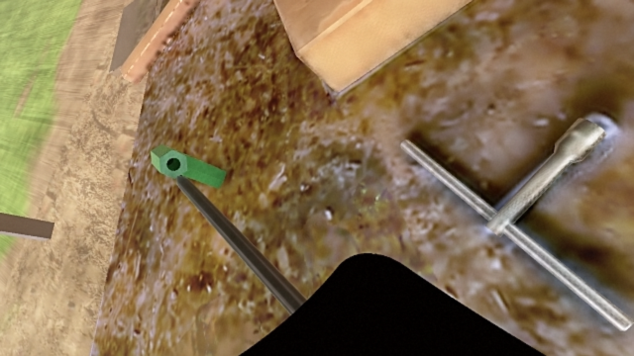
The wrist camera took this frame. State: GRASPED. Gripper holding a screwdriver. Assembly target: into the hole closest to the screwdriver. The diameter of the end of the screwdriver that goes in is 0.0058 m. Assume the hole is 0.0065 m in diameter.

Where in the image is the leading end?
(177, 176)
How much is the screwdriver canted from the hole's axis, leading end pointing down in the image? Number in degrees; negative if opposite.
-12
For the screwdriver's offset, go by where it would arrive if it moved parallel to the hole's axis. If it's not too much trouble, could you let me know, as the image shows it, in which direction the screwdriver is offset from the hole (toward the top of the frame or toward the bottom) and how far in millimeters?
Toward the bottom of the frame, 5.2 mm
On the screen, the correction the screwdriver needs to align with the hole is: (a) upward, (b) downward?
(a) upward
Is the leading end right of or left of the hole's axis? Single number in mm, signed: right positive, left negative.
+0.6
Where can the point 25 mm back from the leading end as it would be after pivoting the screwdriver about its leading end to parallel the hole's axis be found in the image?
(186, 184)
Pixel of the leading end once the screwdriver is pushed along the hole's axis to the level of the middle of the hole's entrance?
(175, 174)
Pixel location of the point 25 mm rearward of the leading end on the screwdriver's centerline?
(195, 195)
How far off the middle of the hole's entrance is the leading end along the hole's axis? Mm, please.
Hard to tell from nearly end-on: about 0 to 18 mm. A side view would help.
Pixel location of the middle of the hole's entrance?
(173, 164)
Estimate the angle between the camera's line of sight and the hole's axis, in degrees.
10
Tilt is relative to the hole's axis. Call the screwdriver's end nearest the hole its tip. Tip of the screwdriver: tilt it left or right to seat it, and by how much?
Right by 7°
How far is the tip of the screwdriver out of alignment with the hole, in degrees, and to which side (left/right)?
7 degrees, left
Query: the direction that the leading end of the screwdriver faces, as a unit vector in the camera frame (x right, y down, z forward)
[-0.57, -0.32, 0.76]
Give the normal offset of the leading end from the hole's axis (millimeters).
5.2
